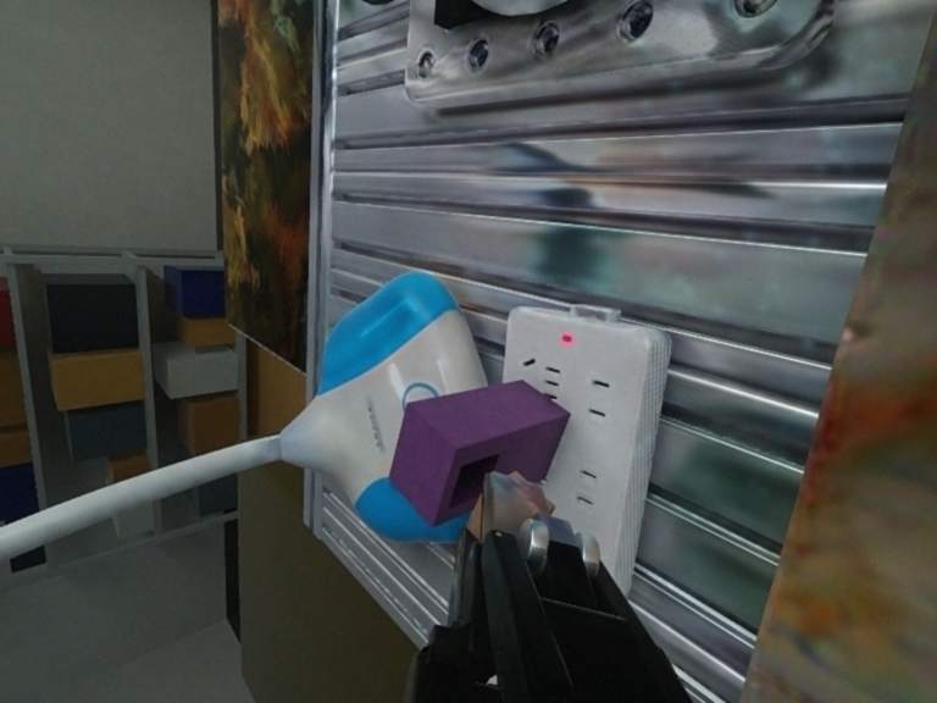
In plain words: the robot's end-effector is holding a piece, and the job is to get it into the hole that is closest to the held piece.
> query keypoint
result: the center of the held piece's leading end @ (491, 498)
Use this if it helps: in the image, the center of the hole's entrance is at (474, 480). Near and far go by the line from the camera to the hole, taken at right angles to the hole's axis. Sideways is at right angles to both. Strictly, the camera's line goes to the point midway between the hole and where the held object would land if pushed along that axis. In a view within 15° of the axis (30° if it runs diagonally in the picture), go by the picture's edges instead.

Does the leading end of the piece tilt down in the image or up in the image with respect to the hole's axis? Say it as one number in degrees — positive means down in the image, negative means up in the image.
0

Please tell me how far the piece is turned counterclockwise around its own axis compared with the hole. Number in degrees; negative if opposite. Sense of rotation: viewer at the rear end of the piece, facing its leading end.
0

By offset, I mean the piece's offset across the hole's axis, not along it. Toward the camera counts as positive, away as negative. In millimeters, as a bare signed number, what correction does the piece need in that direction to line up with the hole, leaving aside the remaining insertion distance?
-4.9

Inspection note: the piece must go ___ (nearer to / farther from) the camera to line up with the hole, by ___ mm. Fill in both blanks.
Farther from, 4.9 mm

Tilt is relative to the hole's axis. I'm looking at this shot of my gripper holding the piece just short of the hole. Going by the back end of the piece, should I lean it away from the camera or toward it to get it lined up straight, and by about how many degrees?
Toward the camera, 8°

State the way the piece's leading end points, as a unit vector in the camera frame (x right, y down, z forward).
[-0.68, -0.53, 0.51]

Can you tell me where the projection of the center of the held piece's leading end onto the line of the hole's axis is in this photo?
(495, 501)

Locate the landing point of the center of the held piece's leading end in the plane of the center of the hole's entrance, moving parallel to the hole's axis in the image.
(469, 477)
